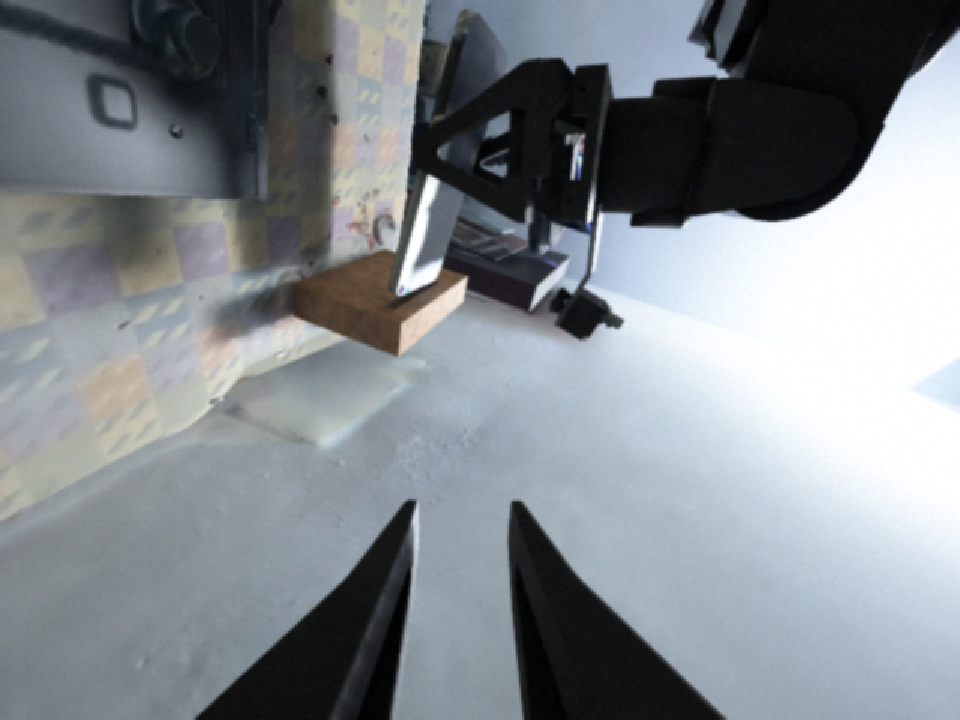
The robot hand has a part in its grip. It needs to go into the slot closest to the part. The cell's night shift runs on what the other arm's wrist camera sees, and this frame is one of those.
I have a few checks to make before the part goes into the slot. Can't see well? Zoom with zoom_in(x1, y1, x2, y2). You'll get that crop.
zoom_in(200, 0, 750, 550)
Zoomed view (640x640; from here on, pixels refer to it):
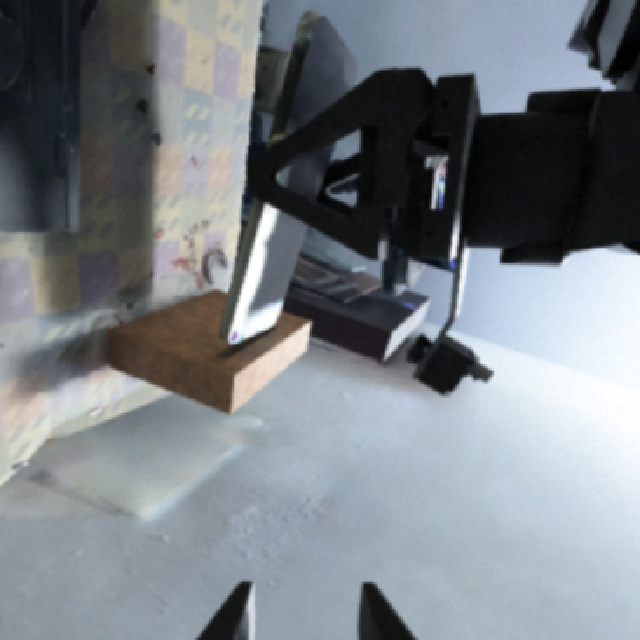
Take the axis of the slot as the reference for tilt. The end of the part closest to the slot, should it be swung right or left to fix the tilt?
It should be swung right.
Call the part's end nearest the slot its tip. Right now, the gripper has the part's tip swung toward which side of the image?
Left
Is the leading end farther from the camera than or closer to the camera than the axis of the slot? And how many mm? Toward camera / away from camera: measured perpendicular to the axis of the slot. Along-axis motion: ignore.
Unclear from this view: probably between 6.0 mm closer and 6.0 mm farther. A closer look or another angle would help.
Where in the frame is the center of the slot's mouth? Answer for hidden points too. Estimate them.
(248,340)
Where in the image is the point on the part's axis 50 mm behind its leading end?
(270,257)
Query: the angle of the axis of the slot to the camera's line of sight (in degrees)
66.4°
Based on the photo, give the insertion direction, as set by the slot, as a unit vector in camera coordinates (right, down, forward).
[-0.20, 0.83, 0.52]
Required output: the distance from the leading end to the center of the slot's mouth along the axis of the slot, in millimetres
6.0 mm
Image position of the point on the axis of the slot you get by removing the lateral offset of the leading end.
(249,331)
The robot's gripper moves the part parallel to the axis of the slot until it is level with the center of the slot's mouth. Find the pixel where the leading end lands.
(247,341)
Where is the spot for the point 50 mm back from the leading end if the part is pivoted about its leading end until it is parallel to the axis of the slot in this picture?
(257,254)
